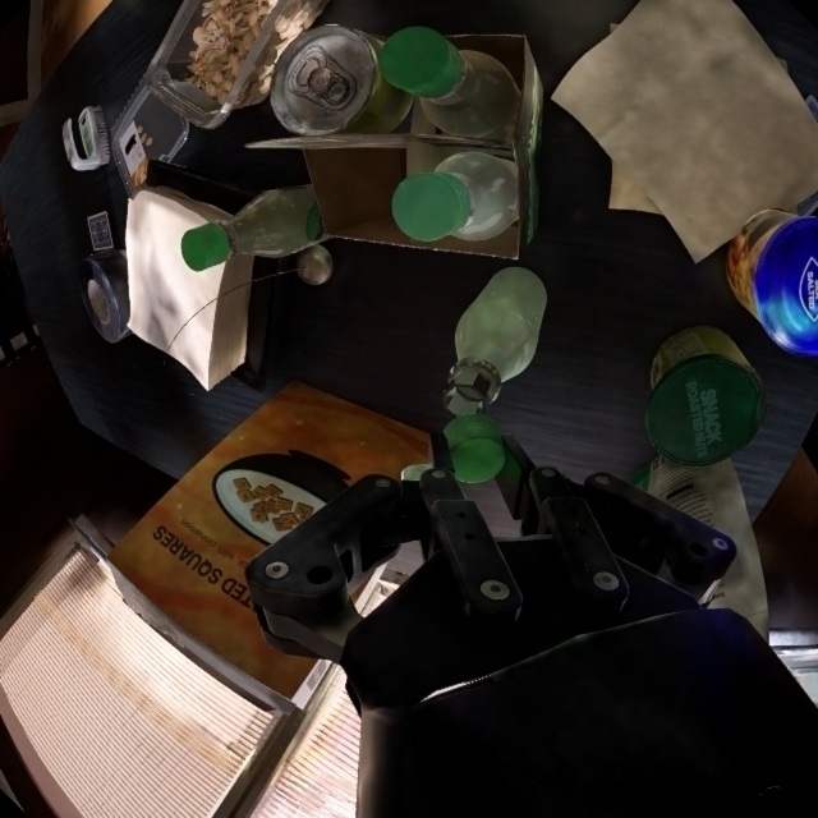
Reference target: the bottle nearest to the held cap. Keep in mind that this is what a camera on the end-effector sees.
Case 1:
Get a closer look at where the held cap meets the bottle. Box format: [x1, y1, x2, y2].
[380, 340, 540, 500]
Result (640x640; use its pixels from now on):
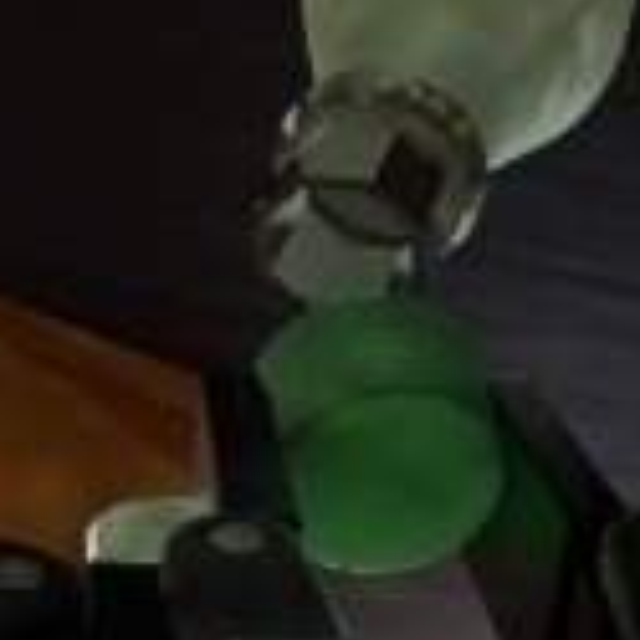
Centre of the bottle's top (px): x=338, y=253
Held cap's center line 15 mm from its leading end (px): x=384, y=468
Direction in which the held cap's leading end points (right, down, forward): [-0.03, -0.53, 0.85]
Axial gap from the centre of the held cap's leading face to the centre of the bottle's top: 0.5 cm
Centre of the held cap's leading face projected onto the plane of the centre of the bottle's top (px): x=374, y=355
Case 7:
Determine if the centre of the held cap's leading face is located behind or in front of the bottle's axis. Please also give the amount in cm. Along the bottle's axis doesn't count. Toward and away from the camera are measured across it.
Behind, 1.1 cm
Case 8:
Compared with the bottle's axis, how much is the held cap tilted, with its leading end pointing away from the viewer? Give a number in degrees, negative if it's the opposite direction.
11
